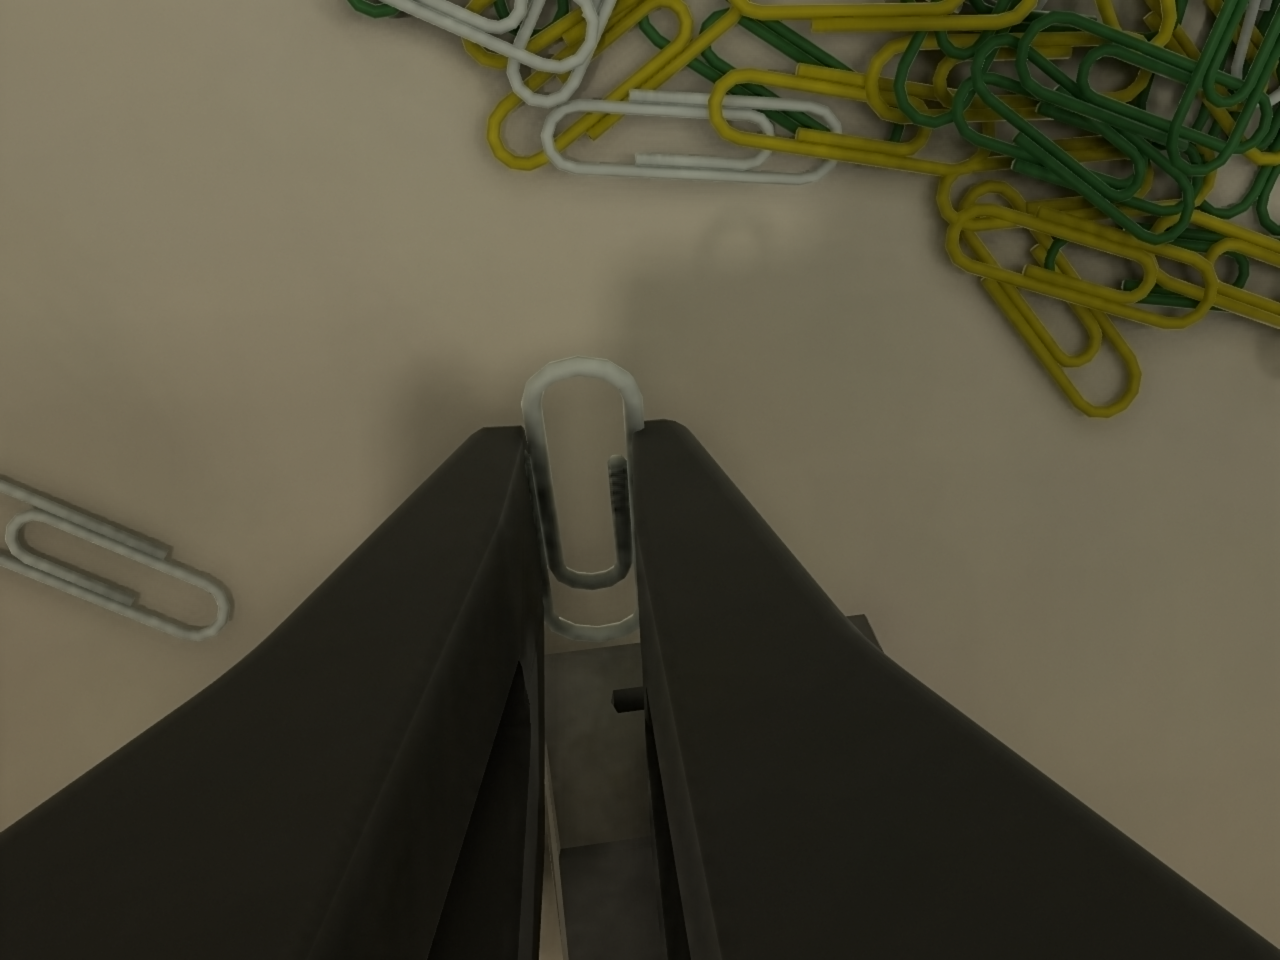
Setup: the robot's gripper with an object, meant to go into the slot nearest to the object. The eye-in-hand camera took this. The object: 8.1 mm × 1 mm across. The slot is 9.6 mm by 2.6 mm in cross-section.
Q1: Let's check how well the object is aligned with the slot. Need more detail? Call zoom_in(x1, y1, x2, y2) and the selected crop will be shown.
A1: zoom_in(290, 150, 1020, 880)
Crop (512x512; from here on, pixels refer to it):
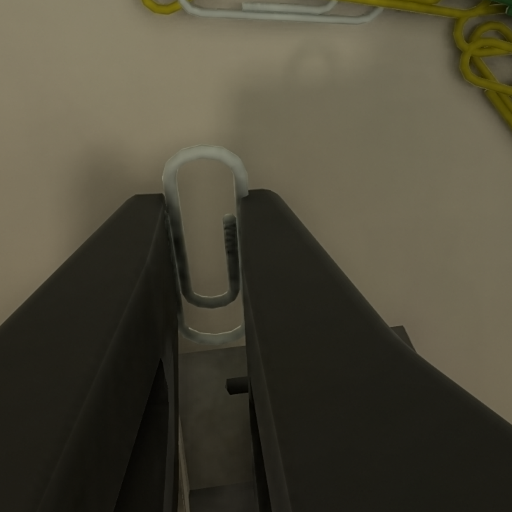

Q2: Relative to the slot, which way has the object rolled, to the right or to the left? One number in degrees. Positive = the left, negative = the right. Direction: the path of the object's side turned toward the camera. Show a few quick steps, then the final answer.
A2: Across its leading end, its midline runs from [188, 344] to [244, 341]
Matched to the slot, that would run from [188, 347] to [244, 338]
So it's rolled about 7° to the left
Final answer: 7

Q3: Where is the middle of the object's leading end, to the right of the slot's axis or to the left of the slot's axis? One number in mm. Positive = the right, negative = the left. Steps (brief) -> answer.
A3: Leading end at [216, 342], slot at [269, 381]
Gap along the axis ≈ 6.0 mm
Pushed straight in, it lands at [219, 386]
Its miss has a component of 50.2 px to the left
Scale that way ≈ 9.39 px/mm
Offset = 50.2 / 9.39 = 5.3 mm
Final answer: -5.3

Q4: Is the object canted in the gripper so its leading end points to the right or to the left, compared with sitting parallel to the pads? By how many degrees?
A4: 0°

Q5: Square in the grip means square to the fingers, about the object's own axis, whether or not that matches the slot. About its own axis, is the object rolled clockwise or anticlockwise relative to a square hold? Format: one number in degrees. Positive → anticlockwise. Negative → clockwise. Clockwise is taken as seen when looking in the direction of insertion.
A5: 0

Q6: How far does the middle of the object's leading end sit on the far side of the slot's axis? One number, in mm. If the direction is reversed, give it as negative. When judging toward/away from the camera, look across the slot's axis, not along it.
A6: -0.4

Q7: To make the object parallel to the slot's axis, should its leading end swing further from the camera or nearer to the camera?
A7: Nearer

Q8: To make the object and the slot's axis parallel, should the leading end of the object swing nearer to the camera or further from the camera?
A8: Nearer

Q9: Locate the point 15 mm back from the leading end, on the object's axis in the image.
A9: [206, 255]

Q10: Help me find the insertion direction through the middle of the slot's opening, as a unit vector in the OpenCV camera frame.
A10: [0.03, 0.84, 0.54]

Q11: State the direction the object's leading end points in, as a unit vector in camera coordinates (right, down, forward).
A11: [0.04, 0.62, 0.79]

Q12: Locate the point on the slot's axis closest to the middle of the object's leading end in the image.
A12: [268, 337]

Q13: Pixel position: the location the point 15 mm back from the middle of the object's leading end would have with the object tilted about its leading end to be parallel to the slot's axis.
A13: [208, 219]

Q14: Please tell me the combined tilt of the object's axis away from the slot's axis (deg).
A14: 19
